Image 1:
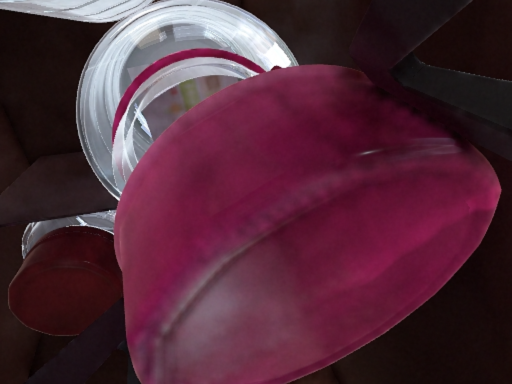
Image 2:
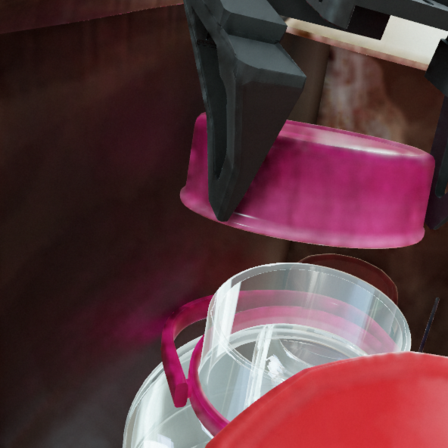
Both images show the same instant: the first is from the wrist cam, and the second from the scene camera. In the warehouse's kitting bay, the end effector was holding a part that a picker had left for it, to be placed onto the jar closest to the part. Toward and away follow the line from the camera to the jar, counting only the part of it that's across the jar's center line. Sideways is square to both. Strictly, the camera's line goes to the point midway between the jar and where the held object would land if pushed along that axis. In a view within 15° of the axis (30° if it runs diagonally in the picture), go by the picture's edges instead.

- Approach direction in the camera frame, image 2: [-0.24, 0.88, 0.41]
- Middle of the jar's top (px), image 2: [313, 317]
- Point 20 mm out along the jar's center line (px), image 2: [321, 282]
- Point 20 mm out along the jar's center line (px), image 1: [225, 186]
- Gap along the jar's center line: 52.1 mm
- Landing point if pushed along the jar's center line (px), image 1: [247, 166]
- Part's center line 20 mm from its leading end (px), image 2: [312, 169]
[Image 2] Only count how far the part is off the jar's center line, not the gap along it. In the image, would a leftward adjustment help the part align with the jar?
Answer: No
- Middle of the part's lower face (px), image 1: [280, 220]
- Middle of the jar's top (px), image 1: [219, 169]
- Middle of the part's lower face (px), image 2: [305, 212]
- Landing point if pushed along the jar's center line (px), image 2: [285, 306]
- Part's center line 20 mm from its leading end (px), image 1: [306, 263]
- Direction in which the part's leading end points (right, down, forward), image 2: [-0.19, 0.97, 0.17]
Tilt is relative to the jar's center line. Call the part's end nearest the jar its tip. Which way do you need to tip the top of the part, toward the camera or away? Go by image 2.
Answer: toward
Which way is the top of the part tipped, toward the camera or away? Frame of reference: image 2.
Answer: away
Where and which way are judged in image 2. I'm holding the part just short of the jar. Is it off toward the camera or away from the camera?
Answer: It's off away from the camera.
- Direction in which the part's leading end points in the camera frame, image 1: [-0.36, -0.62, 0.70]
